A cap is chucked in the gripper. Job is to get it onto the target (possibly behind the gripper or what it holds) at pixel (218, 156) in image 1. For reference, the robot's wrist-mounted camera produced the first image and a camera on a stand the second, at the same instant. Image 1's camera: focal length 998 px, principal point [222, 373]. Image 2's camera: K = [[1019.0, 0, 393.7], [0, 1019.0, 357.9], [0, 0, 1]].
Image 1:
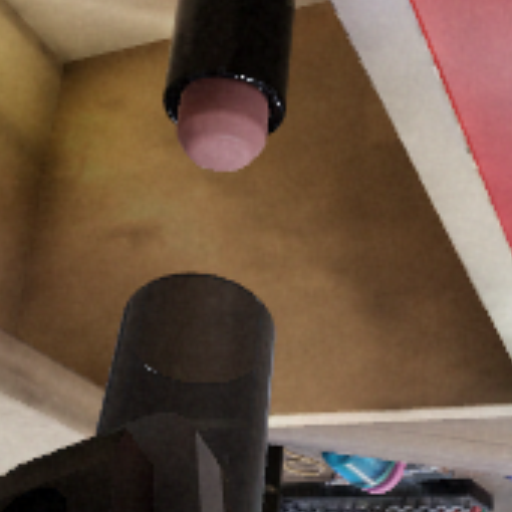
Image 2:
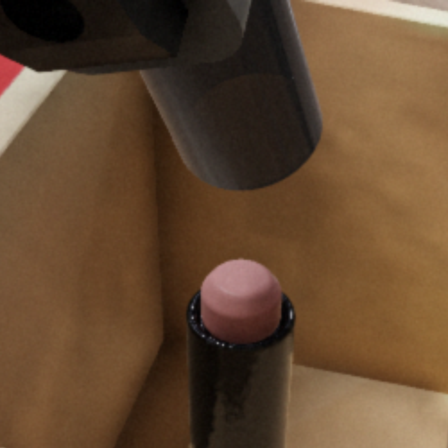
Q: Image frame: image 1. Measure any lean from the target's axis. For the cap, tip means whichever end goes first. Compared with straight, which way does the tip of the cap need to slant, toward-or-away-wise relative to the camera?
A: Toward the camera

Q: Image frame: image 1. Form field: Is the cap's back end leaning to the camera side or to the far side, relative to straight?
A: The back end leans 25° to the camera side.

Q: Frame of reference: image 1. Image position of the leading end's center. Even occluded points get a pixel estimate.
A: [198, 331]

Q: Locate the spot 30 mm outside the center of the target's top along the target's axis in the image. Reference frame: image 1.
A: [191, 378]

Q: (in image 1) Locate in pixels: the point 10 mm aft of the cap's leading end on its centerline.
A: [189, 392]

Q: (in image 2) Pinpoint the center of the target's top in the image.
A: [242, 276]

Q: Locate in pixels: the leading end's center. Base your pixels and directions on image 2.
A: [250, 129]

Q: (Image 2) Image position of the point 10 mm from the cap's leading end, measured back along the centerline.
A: [229, 76]

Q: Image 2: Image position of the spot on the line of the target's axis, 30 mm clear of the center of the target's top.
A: [249, 88]

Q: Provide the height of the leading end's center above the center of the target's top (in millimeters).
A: 24 mm

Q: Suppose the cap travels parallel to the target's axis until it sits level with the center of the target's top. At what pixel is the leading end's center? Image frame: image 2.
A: [244, 273]

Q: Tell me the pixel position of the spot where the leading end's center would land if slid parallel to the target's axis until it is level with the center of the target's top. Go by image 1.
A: [219, 158]
